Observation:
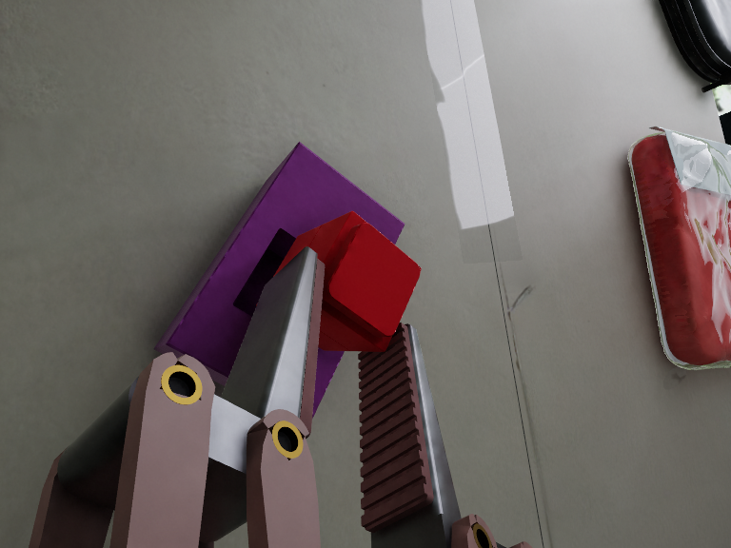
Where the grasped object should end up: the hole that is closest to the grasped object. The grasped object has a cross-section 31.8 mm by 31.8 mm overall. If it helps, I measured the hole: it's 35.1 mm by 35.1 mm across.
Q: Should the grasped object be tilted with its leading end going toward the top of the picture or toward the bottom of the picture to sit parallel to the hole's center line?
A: Down
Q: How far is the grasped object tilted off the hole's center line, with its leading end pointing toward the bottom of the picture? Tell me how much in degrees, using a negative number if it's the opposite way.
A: -3.9
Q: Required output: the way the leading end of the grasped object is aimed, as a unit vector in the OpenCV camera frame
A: [-0.56, 0.13, 0.82]
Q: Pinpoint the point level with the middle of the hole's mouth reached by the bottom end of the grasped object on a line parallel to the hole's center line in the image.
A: [306, 294]
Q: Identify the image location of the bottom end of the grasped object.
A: [311, 293]
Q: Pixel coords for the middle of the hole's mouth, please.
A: [296, 289]
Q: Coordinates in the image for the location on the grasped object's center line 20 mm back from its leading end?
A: [338, 287]
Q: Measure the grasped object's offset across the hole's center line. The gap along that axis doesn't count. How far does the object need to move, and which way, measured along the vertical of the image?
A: 3.3 mm toward the top
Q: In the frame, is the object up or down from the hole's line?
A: It's down from the line in the frame.
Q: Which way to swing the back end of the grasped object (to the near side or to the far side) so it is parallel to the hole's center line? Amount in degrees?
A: Near side, 3.2°
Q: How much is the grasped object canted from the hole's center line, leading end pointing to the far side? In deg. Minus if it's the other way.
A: -3.2
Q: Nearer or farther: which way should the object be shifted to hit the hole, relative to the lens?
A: Nearer
